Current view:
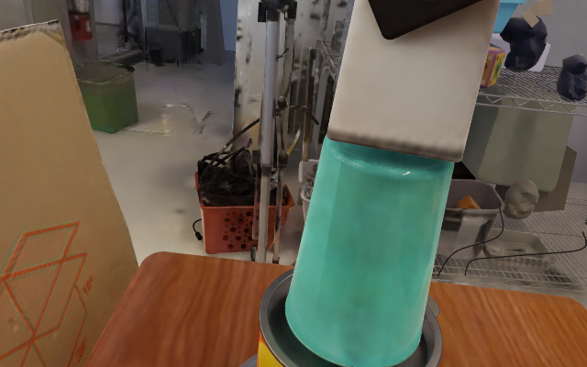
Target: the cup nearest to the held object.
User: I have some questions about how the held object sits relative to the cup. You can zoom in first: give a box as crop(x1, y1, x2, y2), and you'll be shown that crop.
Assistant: crop(300, 0, 520, 220)
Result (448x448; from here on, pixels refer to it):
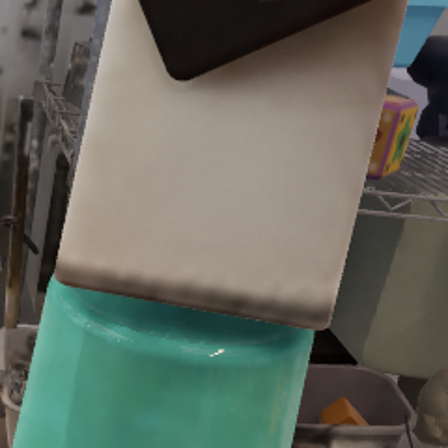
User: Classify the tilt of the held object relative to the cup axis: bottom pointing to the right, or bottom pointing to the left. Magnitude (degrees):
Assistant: Left, 1 degree
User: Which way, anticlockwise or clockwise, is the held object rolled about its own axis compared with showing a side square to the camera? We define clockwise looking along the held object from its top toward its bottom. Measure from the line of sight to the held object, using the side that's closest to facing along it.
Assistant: Anticlockwise
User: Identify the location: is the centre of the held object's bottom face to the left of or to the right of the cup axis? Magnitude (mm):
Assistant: 0 mm
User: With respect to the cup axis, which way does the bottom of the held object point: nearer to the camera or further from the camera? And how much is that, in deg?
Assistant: Further, 1 degree
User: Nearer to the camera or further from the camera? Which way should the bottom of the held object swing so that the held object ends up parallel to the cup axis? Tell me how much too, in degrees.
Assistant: Nearer, 1 degree
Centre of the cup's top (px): [181, 293]
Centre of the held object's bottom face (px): [189, 261]
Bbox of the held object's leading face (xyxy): [50, 205, 329, 335]
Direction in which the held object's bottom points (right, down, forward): [-0.11, 0.87, 0.48]
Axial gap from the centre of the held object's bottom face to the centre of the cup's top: 5 mm
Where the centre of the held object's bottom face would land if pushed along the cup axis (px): [182, 292]
